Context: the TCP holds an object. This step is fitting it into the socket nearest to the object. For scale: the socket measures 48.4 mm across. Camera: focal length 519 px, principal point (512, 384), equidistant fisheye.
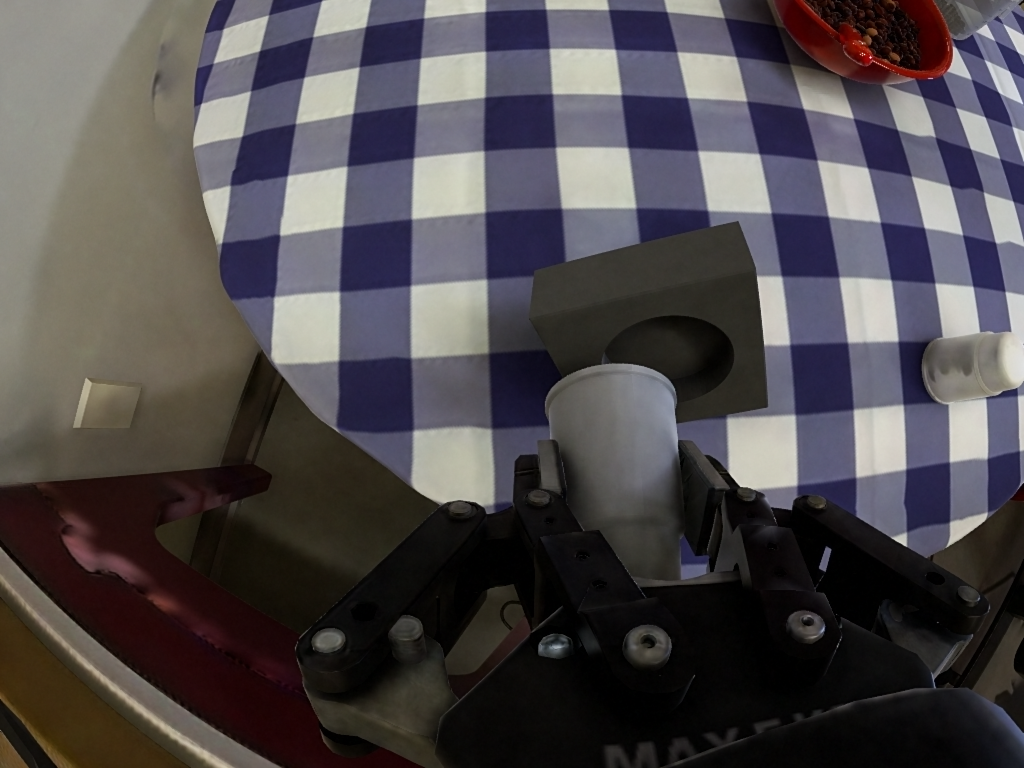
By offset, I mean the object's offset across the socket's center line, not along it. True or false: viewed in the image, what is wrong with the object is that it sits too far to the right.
False
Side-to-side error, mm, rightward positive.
-21.1 mm
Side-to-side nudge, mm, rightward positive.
21.1 mm
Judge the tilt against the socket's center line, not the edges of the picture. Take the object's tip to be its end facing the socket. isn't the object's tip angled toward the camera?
yes
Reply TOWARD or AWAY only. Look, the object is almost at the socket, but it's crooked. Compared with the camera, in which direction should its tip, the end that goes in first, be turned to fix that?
AWAY
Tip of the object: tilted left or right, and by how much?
Left by 4°
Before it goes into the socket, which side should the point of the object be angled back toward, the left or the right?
It should be angled back toward the right.
